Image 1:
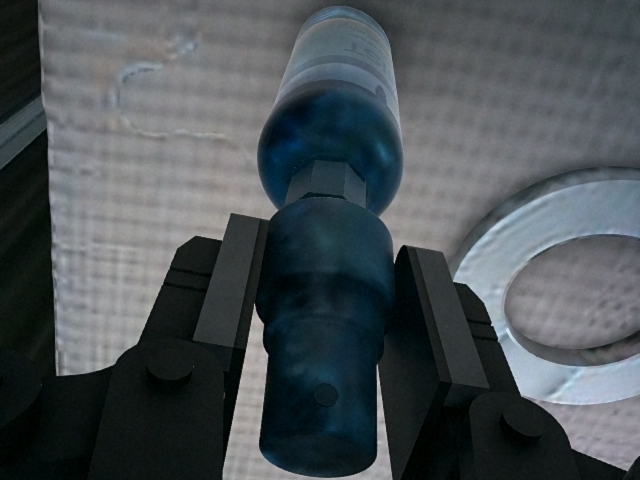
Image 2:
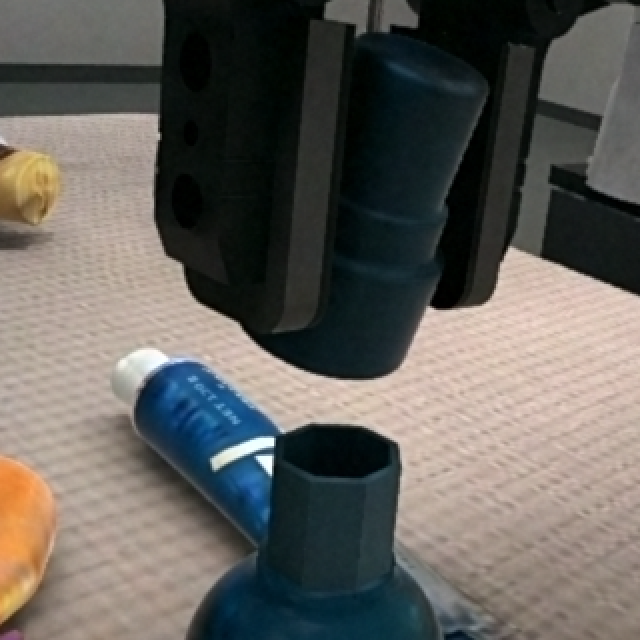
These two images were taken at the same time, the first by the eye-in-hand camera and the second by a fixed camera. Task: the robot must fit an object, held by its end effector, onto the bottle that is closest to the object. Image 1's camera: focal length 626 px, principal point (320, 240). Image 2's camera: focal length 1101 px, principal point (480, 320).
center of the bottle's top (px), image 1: (322, 231)
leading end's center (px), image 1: (328, 241)
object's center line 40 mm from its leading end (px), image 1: (311, 442)
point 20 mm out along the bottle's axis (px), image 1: (315, 285)
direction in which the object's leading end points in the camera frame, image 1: [0.07, -0.73, 0.68]
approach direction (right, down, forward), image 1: [0.07, -0.53, 0.85]
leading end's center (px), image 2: (320, 332)
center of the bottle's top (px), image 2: (338, 451)
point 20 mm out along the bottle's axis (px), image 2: (352, 318)
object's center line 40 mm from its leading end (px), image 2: (411, 69)
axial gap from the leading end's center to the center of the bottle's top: 15.2 mm
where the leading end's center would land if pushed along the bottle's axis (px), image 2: (311, 430)
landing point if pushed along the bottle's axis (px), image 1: (332, 203)
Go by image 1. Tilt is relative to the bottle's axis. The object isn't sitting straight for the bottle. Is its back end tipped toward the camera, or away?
Away
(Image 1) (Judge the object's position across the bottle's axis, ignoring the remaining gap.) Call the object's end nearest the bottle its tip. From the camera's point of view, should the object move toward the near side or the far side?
Toward the far side.
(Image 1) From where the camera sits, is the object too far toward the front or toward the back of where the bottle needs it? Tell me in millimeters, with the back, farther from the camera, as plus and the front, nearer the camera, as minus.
-7.1 mm
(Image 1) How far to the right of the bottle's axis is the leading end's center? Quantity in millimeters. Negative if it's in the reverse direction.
+1.6
